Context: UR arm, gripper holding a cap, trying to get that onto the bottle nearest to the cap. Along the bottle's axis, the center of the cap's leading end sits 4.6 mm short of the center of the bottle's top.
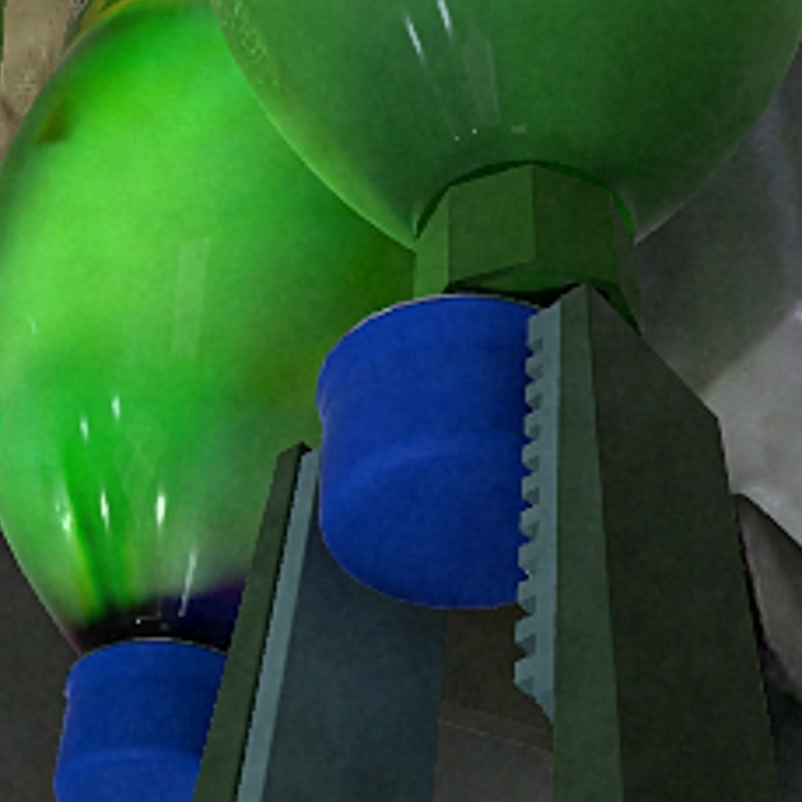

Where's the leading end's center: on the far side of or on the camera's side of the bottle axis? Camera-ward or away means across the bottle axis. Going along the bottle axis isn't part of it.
far side
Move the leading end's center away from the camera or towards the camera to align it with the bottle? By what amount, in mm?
towards, 3.0 mm
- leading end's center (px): (462, 392)
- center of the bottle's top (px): (529, 341)
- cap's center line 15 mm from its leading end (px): (465, 507)
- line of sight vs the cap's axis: 50 deg
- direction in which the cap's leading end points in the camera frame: [-0.02, -0.68, 0.73]
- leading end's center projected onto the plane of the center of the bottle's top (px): (462, 360)
